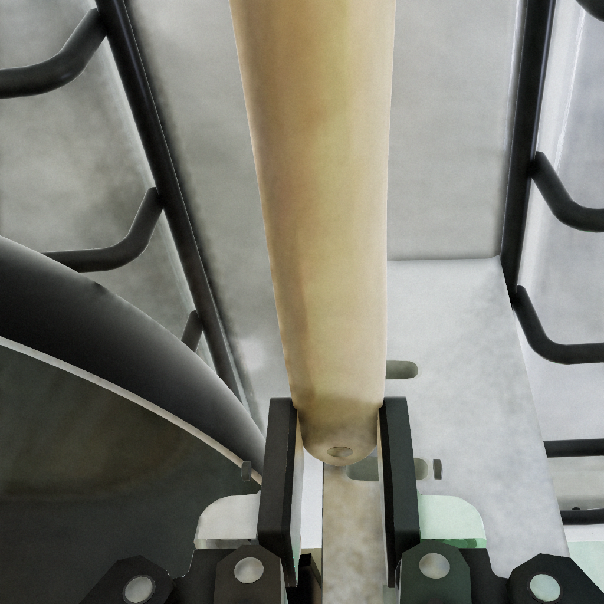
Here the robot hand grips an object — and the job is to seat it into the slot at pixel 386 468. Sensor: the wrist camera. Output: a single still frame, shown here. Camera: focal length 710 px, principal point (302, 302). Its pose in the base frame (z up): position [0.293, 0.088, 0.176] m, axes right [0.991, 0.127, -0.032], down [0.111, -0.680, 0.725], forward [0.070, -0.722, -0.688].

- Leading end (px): (340, 456)
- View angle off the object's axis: 23 degrees
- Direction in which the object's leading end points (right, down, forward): [0.08, 0.57, 0.82]
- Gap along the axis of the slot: 3.3 mm
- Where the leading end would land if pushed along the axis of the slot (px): (341, 462)
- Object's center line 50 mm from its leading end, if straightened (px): (336, 329)
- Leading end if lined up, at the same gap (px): (387, 462)

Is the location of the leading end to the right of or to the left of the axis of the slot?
Left

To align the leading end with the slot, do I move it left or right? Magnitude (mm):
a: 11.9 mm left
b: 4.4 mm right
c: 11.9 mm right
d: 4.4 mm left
c

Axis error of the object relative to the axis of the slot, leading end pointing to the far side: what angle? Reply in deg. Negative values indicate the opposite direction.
+9

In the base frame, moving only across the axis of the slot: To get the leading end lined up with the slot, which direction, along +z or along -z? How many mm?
+z, 1.9 mm

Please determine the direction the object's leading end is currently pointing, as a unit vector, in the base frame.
[0.20, -0.97, -0.15]

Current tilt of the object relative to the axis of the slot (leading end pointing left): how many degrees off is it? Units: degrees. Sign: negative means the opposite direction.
-1

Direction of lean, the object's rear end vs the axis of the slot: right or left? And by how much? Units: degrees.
Left, 1 degree

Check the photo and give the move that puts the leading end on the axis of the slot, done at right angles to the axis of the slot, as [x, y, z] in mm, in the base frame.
[11.7, 2.2, 1.9]

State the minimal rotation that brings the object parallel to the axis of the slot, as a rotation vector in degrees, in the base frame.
[-8, -2, -1]

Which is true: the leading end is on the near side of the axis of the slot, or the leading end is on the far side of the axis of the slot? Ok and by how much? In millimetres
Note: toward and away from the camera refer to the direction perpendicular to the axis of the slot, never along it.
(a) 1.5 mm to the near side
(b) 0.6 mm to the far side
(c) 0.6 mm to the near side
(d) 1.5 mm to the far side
d

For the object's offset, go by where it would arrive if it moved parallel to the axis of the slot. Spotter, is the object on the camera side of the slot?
No
